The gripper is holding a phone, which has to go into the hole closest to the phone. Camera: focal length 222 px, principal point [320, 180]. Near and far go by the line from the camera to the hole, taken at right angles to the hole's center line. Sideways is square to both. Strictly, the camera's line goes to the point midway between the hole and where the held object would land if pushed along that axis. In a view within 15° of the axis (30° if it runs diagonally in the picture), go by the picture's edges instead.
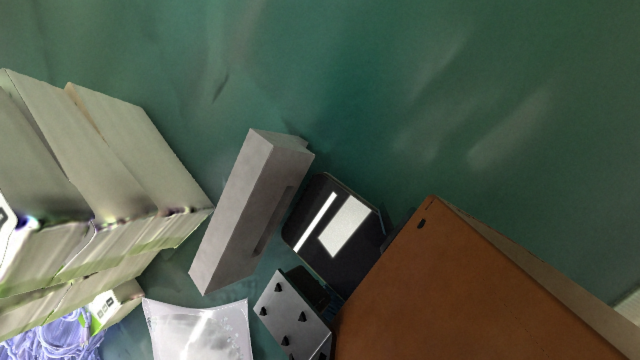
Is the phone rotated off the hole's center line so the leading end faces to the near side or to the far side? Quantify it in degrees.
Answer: 4° to the near side
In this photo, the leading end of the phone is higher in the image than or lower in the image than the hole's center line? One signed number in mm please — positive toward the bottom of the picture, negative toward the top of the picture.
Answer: -30.3
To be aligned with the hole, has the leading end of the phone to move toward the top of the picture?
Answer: no
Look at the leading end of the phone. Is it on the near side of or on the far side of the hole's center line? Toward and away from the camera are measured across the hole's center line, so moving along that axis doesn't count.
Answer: far side
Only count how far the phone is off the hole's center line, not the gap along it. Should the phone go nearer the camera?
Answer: Yes
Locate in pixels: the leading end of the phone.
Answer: [298, 202]
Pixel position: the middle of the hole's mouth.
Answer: [272, 223]
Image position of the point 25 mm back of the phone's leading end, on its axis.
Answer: [317, 218]
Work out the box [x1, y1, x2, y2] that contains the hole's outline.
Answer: [249, 185, 296, 258]
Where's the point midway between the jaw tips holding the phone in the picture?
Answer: [362, 255]
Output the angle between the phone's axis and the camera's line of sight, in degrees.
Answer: 66
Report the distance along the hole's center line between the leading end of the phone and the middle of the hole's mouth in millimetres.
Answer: 2.9 mm
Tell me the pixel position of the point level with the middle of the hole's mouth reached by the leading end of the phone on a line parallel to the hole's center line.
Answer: [296, 200]
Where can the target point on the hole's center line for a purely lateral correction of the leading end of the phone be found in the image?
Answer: [274, 225]
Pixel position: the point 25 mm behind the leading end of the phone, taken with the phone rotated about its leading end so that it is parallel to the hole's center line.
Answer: [317, 218]
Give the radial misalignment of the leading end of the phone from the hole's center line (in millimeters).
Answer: 30.6
